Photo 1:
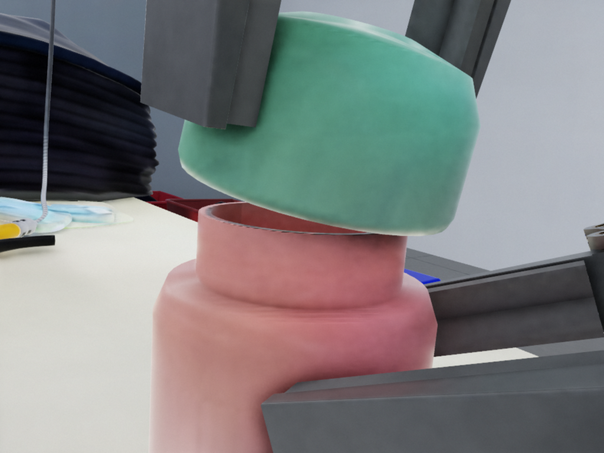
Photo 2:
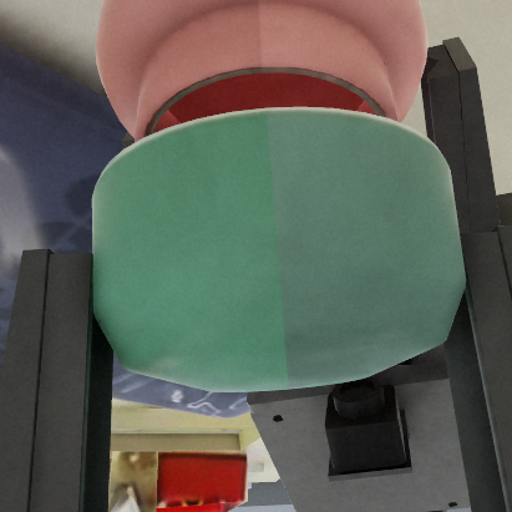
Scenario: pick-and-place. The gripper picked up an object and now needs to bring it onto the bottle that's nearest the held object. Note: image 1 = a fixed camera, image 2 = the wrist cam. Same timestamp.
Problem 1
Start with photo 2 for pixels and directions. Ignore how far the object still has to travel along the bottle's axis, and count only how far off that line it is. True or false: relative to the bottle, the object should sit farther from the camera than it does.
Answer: False
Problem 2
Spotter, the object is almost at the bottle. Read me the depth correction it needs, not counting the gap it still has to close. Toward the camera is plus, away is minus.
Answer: +2.9 mm
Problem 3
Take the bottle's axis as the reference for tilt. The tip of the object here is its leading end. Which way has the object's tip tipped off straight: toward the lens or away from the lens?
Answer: Toward the lens, by 11°.
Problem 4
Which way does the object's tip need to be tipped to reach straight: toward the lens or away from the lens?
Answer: Away from the lens, by 11°.
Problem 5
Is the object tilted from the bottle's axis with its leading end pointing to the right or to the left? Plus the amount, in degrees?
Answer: Left, 1°
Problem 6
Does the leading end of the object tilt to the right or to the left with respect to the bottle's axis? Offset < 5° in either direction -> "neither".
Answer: neither
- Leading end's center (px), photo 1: (316, 187)
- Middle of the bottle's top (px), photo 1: (304, 215)
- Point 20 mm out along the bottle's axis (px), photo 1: (310, 140)
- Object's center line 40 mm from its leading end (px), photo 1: (357, 30)
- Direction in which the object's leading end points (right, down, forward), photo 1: [-0.24, 0.93, 0.27]
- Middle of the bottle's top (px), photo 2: (269, 155)
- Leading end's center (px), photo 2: (273, 192)
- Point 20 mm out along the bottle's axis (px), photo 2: (273, 233)
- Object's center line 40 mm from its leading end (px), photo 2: (288, 383)
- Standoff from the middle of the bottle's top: 8.0 mm
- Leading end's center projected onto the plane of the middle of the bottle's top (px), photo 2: (271, 163)
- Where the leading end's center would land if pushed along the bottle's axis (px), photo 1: (314, 217)
